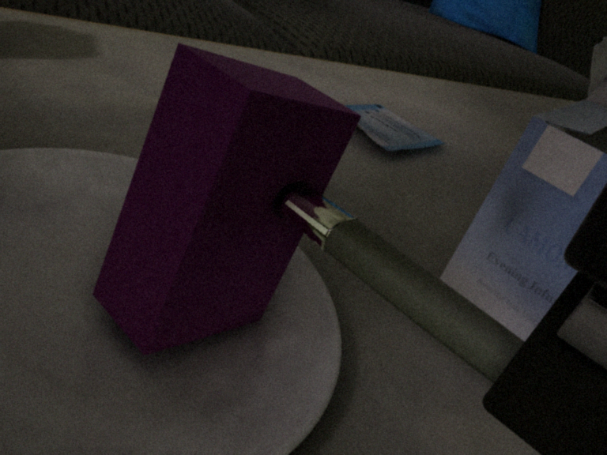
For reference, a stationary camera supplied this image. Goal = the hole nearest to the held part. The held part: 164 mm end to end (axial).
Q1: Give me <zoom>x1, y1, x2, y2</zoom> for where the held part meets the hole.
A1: <zoom>190, 110, 490, 410</zoom>
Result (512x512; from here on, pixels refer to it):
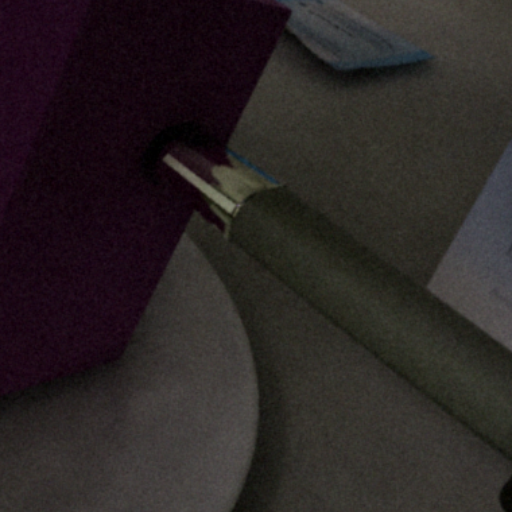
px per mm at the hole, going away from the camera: 3.2
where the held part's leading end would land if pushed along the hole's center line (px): (175, 147)
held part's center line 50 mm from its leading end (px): (440, 357)
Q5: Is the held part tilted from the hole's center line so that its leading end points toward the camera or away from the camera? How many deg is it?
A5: 0 degrees
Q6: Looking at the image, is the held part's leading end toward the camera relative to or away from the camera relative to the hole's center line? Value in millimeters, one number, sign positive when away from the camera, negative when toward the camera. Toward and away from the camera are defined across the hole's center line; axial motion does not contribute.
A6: -1.6
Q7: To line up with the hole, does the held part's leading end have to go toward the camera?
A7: no
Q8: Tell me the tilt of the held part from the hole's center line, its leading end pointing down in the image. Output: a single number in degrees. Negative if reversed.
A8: -1
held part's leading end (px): (185, 155)
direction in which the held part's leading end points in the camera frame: [-0.68, -0.56, 0.46]
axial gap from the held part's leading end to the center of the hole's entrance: 2.4 mm
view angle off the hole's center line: 59 degrees
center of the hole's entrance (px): (176, 153)
